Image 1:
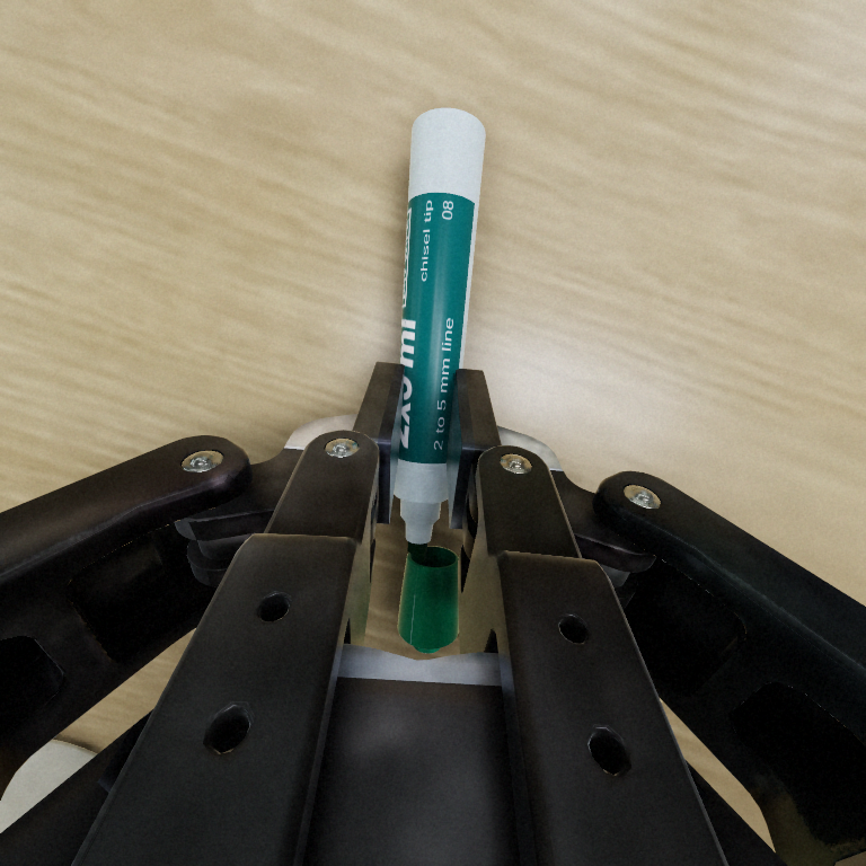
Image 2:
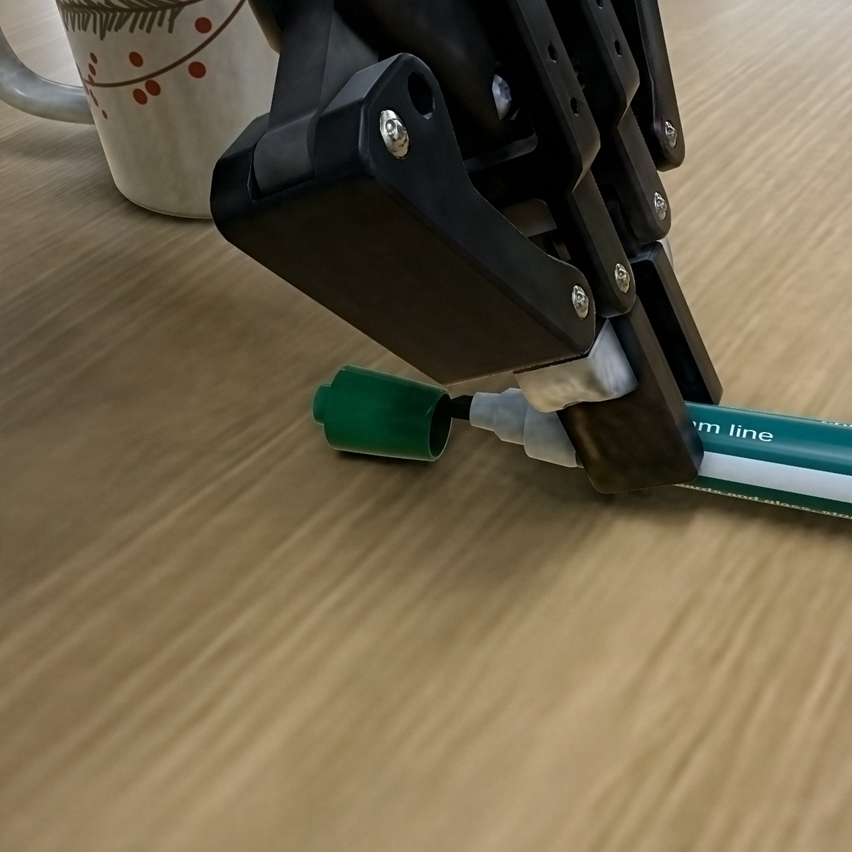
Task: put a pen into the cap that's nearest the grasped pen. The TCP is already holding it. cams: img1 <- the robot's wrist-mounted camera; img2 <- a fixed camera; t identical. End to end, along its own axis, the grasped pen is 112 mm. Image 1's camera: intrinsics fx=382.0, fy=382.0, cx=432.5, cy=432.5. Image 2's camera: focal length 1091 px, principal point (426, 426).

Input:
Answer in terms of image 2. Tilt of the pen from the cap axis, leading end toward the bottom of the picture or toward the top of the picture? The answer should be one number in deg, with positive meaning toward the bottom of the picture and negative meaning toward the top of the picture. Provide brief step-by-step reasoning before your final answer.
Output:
Leading end at (447, 406)
50 mm back along its center line: (682, 446)
If it were straight, that would be at (682, 449)
The difference has a component of 3.0 px toward the top of the picture
At about 5.03 px/mm, that's 3.0 / 5.03 = 0.6 mm
Its tail end leans asin(0.6 / 50) = 1° that way, so its leading end points toward the bottom of the picture
Final answer: 1
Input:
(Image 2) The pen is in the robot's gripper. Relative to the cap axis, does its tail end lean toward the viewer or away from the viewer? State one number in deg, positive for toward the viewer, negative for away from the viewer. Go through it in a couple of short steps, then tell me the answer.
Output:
Leading end at (447, 406)
50 mm back along its center line: (682, 446)
If it were straight, that would be at (682, 449)
The difference has a component of 0.4 px toward the viewer
At about 0.47 px/mm, that's 0.4 / 0.47 = 0.9 mm
Its tail end leans asin(0.9 / 50) = 1° that way, so its leading end points away from the viewer
Final answer: 1
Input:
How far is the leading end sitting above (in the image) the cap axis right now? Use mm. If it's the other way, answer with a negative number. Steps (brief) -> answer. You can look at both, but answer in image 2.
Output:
Leading end at (447, 406), cap at (440, 425)
Gap along the axis ≈ 0.2 mm
Pushed straight in, it lands at (446, 406)
Its miss has a component of 20.0 px toward the top of the picture
Scale that way ≈ 4.69 px/mm
Offset = 20.0 / 4.69 = 4.3 mm
Final answer: 4.3
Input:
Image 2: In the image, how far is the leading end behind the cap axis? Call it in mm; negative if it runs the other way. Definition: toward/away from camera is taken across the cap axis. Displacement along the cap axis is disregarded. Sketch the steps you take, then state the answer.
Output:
Image 2: leading end at (447, 406), cap at (440, 425)
Image 1: leading end at (420, 558), cap at (433, 556)
Let g be the gap along the axis, d the offset away from image 2's camera, and s the offset downward in image 2
s ≈ -4.3 mm
In image 2 it looks 0.6 mm out along the axis: 0.95 g + 0.3 d = 0.6
In image 1 it looks -3.8 mm across the axis (right is positive): -0.81 d + 0.59 s = -3.8
Solving: g = 0.1 mm, d = 1.6 mm
Final answer: 1.6
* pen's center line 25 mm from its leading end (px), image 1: (426, 475)
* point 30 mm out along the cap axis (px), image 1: (440, 457)
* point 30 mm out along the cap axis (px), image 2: (578, 451)
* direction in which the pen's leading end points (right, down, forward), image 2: [-0.93, -0.16, 0.33]
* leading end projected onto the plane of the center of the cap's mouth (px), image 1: (420, 559)
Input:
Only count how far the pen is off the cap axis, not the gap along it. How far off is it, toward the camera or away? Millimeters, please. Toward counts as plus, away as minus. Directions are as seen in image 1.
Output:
+2.4 mm
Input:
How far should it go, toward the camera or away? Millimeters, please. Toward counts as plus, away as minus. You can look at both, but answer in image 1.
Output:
-2.4 mm
